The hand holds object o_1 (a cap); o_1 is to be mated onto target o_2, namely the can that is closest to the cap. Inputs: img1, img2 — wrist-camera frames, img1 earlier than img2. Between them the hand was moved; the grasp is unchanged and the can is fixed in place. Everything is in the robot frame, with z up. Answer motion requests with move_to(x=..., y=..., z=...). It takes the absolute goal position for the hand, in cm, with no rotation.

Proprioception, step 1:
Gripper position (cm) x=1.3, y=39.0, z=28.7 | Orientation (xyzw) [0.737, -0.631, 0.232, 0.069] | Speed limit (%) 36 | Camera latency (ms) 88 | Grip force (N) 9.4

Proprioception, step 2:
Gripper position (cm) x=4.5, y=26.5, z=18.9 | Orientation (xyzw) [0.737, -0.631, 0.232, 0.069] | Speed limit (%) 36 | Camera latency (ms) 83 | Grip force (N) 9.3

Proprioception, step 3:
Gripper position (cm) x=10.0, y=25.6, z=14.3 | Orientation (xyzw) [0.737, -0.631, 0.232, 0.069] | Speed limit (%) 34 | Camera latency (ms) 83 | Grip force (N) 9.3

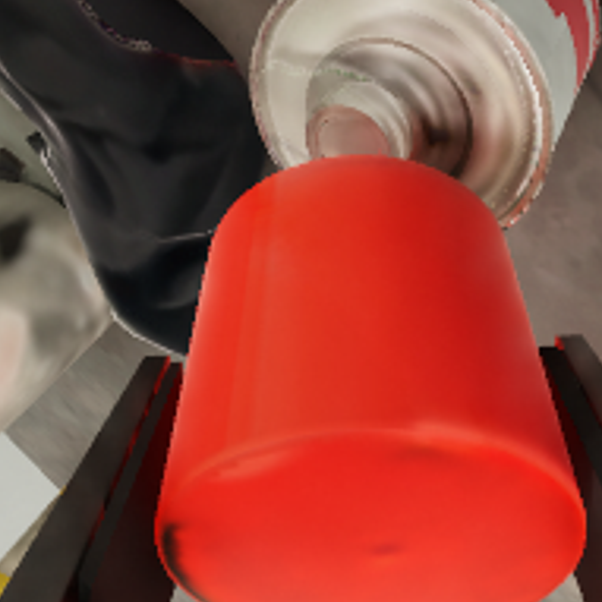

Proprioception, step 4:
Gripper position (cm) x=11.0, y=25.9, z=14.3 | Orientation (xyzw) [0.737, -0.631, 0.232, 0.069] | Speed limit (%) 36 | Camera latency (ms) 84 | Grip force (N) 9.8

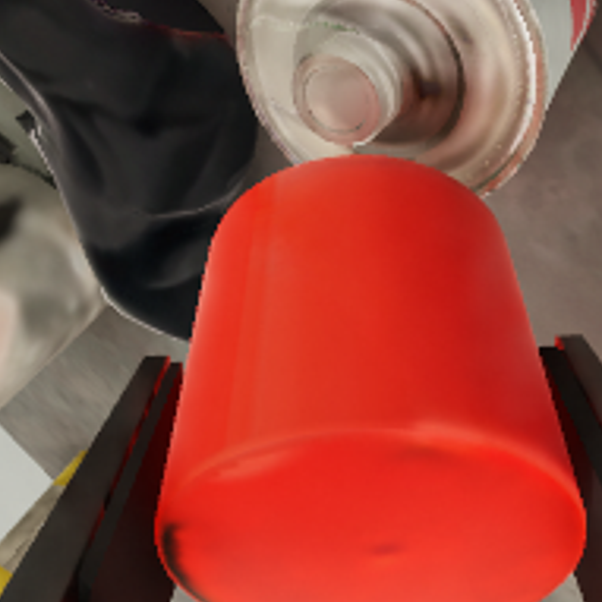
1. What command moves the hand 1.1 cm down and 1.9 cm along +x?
move_to(x=12.9, y=25.9, z=13.2)
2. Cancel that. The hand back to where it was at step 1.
move_to(x=1.3, y=39.0, z=28.7)
